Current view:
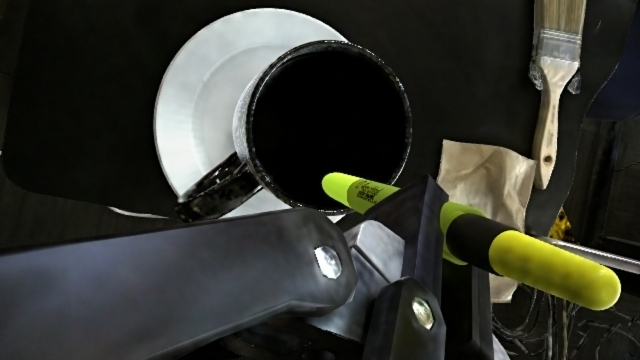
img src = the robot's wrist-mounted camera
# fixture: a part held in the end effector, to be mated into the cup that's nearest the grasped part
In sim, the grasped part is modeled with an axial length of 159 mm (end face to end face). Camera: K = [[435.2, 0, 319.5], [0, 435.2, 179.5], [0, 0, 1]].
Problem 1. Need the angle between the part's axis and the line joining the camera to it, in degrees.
15°
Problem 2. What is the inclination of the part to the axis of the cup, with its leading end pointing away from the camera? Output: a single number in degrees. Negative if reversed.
5
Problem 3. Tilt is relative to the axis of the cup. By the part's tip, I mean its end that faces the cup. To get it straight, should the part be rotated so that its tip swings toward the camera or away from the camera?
Toward the camera
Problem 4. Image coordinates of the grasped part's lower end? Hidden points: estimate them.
x=330, y=183
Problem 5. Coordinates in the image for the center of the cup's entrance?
x=334, y=130
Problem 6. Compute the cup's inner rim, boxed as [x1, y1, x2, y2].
[252, 46, 407, 211]
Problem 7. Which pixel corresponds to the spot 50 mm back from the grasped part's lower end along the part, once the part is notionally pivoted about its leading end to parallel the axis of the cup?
x=372, y=197
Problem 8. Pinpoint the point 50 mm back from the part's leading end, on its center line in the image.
x=361, y=195
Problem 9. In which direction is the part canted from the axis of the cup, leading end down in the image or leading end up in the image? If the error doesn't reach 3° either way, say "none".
none
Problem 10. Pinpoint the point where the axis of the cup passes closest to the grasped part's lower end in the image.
x=336, y=130
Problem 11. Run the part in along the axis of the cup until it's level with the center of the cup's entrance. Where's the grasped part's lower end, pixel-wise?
x=328, y=182
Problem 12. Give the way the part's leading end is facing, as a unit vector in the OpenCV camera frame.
[-0.21, -0.09, 0.97]
